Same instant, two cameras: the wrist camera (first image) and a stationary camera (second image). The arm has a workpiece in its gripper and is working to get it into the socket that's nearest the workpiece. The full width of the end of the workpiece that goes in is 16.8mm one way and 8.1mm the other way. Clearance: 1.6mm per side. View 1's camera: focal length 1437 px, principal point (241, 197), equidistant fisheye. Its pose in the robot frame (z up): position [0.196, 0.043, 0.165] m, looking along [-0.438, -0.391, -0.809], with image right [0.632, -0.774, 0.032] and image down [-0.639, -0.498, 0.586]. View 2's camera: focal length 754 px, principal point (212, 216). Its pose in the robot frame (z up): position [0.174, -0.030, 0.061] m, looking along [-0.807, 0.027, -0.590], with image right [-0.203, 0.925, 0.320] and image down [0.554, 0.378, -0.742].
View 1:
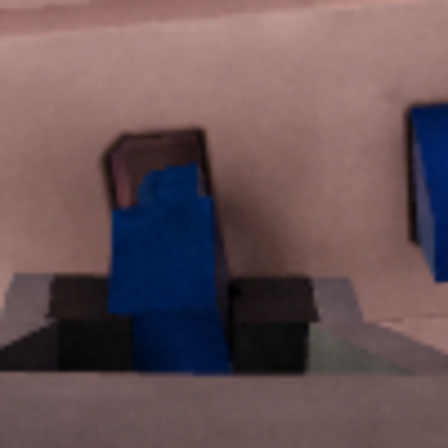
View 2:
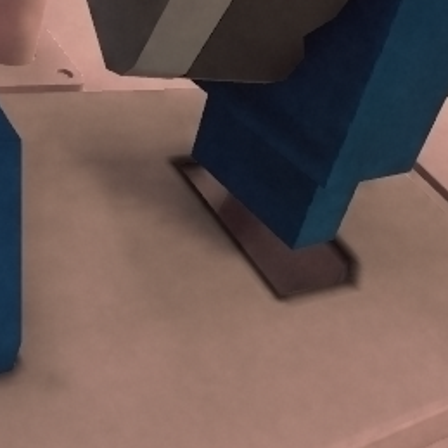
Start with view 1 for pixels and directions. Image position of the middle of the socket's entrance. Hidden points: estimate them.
(161, 202)
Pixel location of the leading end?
(178, 216)
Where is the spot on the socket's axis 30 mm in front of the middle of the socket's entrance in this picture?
(158, 359)
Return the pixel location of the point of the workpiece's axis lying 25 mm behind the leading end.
(180, 363)
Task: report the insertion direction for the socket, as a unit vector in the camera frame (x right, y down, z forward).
[-0.03, -0.59, 0.81]
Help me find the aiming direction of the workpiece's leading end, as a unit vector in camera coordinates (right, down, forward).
[-0.04, -0.66, 0.75]
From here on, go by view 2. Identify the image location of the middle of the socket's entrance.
(269, 217)
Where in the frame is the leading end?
(266, 194)
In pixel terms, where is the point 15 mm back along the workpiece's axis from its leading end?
(317, 59)
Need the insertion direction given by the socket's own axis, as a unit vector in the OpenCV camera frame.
[-0.32, 0.74, 0.59]
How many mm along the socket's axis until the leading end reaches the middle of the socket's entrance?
3.6 mm
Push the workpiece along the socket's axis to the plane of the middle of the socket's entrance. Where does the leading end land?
(253, 221)
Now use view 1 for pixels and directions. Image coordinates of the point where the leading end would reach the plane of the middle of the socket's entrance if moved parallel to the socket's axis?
(178, 199)
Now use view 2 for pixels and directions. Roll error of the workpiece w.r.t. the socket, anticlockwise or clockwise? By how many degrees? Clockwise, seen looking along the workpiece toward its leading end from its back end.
anticlockwise, 3°
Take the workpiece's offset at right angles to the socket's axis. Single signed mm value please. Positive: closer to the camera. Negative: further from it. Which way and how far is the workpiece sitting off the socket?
1.8
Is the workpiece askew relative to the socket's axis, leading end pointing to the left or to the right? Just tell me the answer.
right
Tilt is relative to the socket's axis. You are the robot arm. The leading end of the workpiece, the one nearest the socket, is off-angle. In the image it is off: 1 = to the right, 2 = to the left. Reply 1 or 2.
1
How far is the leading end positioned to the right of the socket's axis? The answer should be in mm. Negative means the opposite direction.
-1.3
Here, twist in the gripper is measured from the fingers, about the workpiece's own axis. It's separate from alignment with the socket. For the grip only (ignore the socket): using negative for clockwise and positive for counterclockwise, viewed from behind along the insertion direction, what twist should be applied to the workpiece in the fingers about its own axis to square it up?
-11°
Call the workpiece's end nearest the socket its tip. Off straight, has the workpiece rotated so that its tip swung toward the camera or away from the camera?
Toward the camera
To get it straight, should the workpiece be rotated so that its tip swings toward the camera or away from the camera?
Away from the camera
